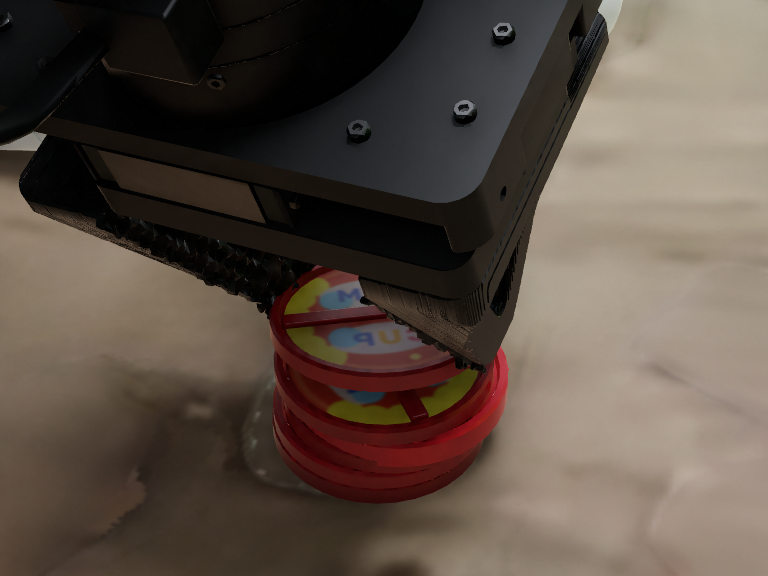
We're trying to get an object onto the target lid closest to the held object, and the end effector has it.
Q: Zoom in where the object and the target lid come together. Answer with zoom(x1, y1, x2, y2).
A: zoom(210, 110, 650, 550)
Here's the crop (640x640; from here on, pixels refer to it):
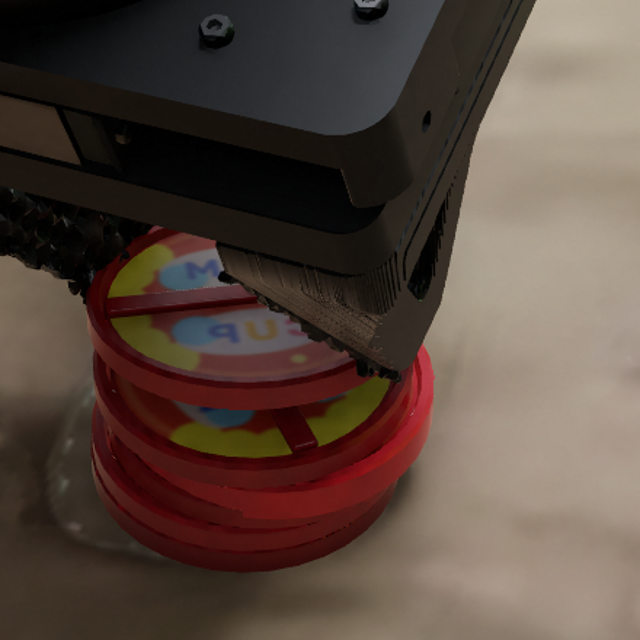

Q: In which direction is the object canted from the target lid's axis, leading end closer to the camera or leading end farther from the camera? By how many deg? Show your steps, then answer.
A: If it were straight, the object would be seen about 49° from end-on
It's seen about 56° from end-on
Its top leans 56 - 49 = 7° farther from the camera, so its leading end points closer to the camera
Answer: Closer, 7°
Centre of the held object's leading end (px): (250, 313)
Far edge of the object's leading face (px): (249, 228)
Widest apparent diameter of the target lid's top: 322 px
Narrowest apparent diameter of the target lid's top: 216 px
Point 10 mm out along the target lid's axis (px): (252, 303)
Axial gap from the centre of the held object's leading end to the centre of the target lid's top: 7.8 mm
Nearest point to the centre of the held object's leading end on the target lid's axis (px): (252, 314)
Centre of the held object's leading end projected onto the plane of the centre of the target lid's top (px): (251, 350)
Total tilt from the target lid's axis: 8°
